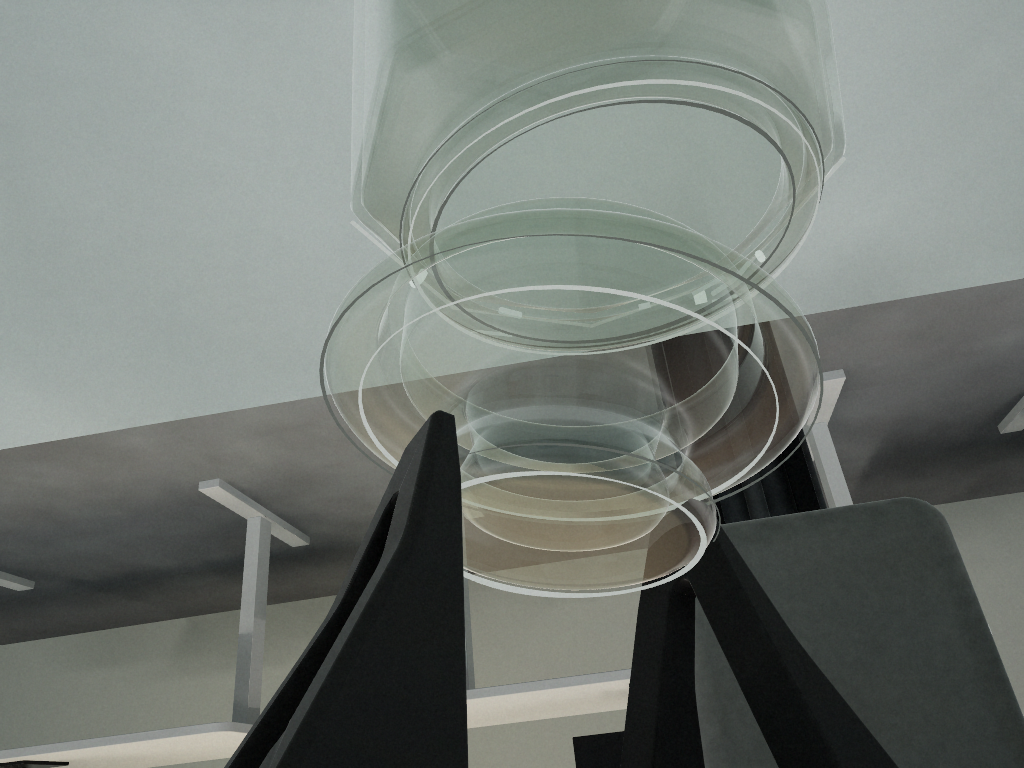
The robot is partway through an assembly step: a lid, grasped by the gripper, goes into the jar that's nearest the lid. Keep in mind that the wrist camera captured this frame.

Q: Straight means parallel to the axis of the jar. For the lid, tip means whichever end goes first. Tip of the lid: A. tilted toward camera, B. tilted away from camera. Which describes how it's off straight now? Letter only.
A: B

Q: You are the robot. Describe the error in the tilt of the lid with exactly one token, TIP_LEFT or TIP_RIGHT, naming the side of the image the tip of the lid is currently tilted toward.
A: TIP_RIGHT

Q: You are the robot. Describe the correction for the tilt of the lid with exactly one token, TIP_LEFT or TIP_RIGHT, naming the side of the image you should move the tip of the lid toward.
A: TIP_LEFT

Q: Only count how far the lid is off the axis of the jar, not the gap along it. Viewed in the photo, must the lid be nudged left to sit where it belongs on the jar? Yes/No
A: No
